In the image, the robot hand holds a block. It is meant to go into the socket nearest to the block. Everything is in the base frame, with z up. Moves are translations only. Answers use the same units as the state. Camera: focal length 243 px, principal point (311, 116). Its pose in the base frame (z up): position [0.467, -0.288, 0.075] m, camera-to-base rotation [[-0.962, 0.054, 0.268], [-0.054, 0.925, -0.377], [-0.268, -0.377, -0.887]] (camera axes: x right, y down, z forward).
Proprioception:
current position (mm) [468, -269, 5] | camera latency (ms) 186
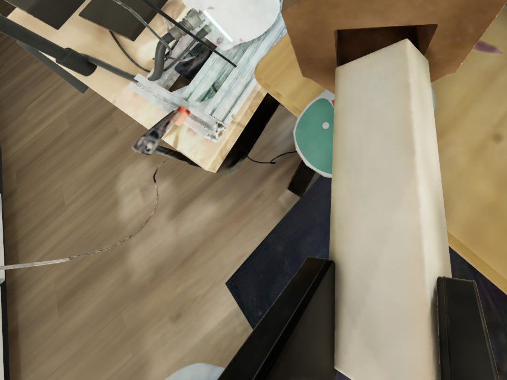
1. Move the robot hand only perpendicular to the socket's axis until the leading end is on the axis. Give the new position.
[467, -269, 5]
